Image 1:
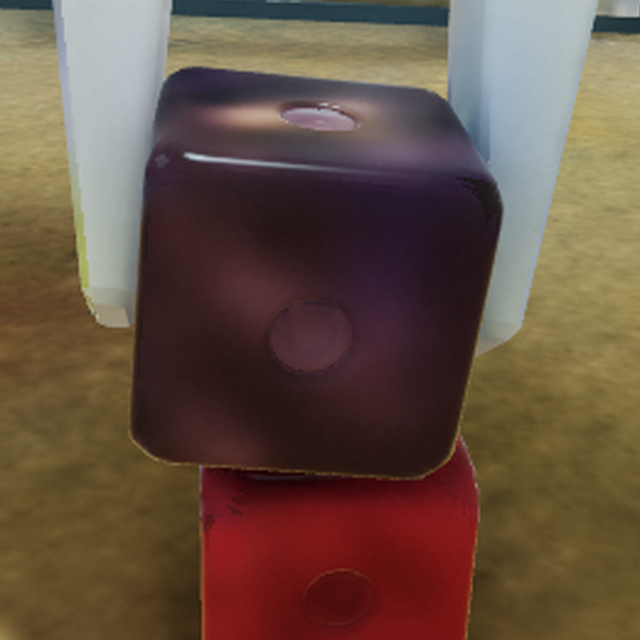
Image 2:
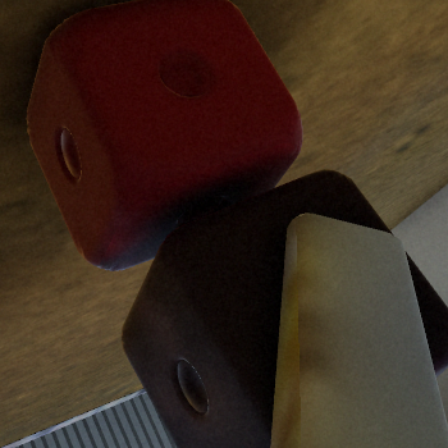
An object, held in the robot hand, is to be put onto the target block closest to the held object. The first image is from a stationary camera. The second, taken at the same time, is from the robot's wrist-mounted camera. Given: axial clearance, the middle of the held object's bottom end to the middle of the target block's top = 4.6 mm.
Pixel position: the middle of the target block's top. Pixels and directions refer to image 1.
(329, 411)
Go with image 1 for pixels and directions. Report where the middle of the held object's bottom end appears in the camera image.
(282, 395)
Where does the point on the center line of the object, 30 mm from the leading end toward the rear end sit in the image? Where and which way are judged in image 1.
(312, 164)
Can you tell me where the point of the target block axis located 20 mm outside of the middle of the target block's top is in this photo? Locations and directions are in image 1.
(336, 266)
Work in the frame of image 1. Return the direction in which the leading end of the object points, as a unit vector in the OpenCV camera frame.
[-0.11, 0.90, 0.43]
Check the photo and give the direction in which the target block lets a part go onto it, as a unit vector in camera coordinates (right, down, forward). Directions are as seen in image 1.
[-0.02, 0.92, 0.39]
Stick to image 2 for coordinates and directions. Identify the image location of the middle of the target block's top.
(202, 212)
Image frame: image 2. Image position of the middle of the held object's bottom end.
(223, 246)
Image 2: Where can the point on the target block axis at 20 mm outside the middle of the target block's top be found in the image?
(260, 325)
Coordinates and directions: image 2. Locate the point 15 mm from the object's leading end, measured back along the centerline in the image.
(272, 322)
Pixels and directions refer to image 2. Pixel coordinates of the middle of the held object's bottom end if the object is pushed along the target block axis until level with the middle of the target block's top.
(211, 222)
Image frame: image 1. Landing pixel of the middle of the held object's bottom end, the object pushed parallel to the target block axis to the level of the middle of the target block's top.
(282, 428)
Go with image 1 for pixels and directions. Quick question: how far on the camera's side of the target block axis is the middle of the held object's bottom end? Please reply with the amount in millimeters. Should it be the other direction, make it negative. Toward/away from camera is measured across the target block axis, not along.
+5
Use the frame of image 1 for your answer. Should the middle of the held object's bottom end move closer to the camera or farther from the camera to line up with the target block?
farther
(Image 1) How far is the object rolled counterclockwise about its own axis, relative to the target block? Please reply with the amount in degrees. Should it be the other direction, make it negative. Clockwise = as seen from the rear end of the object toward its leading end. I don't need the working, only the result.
-1
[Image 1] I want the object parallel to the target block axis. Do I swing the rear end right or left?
left
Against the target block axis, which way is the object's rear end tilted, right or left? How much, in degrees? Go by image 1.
right, 5°
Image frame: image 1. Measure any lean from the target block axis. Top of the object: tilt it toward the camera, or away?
Away
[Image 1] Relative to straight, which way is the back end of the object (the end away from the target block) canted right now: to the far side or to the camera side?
Camera side
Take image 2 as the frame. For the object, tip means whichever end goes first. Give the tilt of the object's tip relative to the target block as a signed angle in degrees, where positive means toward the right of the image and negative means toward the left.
-5°
